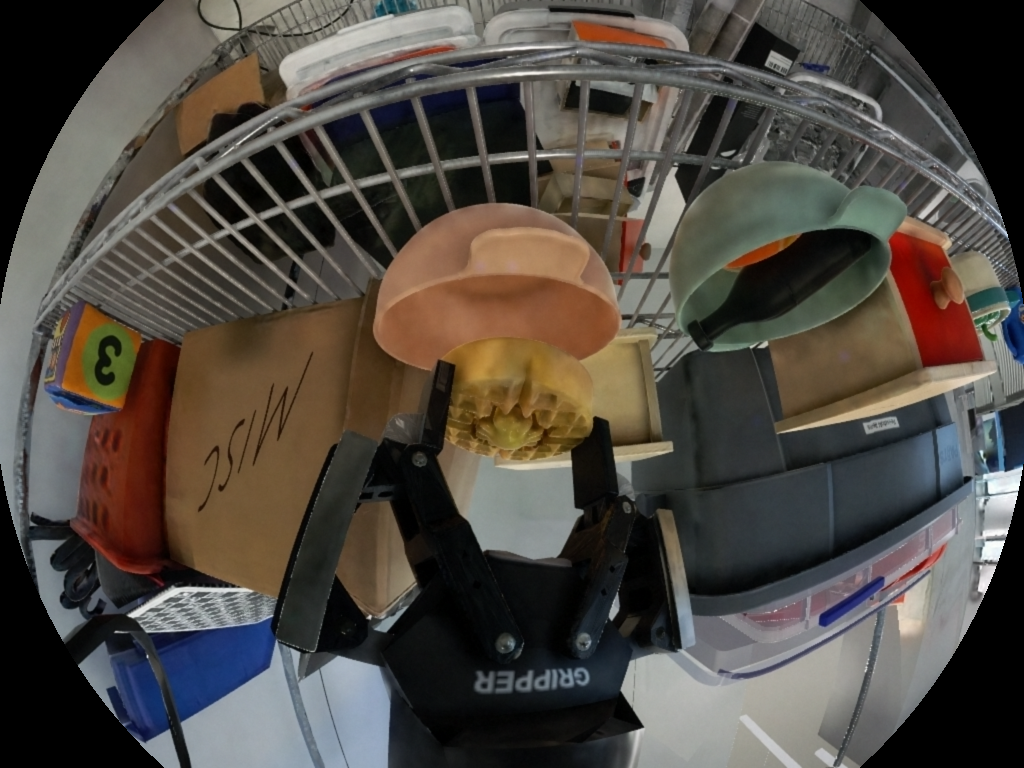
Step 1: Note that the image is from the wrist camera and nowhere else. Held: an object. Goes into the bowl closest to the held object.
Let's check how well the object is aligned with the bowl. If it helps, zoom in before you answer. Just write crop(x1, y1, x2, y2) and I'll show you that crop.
crop(320, 170, 760, 610)
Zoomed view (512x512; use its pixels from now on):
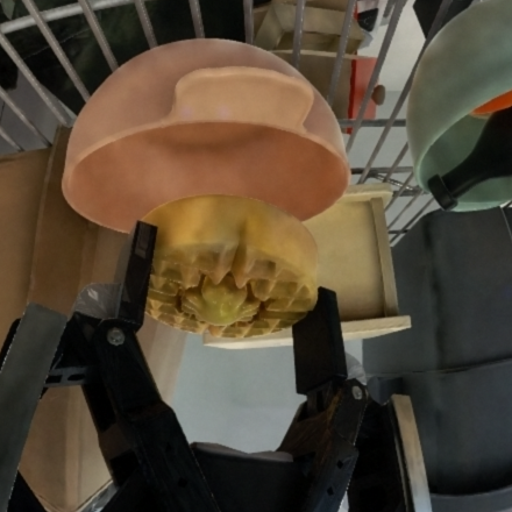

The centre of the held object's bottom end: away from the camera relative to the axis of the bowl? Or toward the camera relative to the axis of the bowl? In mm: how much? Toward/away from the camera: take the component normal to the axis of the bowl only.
Away, 0.8 mm

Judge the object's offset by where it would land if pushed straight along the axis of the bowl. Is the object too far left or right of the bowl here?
right

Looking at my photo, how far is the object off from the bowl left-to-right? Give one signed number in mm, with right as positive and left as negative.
+6.2 mm

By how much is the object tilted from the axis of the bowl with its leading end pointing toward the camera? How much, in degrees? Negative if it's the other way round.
-20

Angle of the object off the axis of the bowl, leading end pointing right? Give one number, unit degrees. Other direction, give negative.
7

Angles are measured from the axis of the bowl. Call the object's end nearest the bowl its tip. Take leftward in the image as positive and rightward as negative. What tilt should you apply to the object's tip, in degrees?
7°

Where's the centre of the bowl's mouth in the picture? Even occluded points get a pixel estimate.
(207,198)

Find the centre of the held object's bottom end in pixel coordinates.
(225,252)

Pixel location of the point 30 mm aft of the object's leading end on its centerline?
(218,320)

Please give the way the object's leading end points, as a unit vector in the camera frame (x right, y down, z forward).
[0.08, -0.81, 0.58]

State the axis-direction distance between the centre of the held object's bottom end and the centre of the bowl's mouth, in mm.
23.6 mm

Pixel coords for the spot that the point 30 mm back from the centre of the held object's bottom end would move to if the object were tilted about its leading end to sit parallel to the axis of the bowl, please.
(229,327)
